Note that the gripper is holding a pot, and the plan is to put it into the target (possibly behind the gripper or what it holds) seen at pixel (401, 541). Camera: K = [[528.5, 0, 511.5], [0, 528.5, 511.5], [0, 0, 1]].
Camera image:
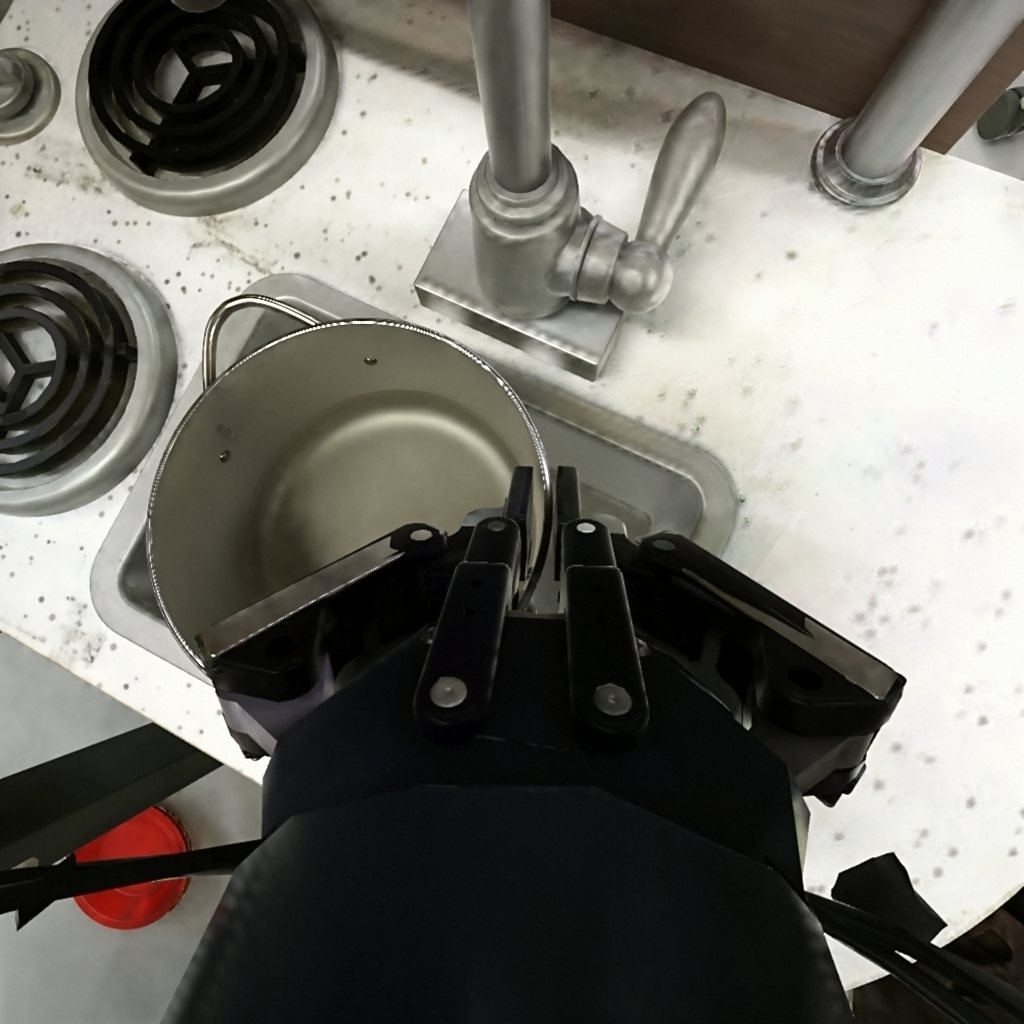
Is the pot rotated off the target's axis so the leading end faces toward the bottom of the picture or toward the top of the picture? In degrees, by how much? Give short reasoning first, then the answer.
Leading end at (399, 534)
50 mm back along its center line: (358, 512)
If it were straight, that would be at (355, 523)
The difference has a component of 11.6 px toward the top of the picture
At about 3.0 px/mm, that's 11.6 / 3.0 = 3.9 mm
Its rear end leans asin(3.9 / 50) = 4° that way, so its leading end points toward the bottom of the picture
Final answer: down, 4 degrees
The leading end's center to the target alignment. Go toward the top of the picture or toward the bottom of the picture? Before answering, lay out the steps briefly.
Leading end at (399, 534), target at (401, 541)
Gap along the axis ≈ 8.2 mm
Pushed straight in, it lands at (404, 535)
Its miss has a component of 6.5 px toward the top of the picture
Scale that way ≈ 2.27 px/mm
Offset = 6.5 / 2.27 = 2.9 mm
Final answer: down
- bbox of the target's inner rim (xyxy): [108, 288, 715, 839]
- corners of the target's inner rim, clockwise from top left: (271, 288), (715, 488), (553, 839), (108, 591)
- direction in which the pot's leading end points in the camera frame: [0.07, 0.19, 0.98]
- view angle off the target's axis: 17 degrees
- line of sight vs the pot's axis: 18 degrees
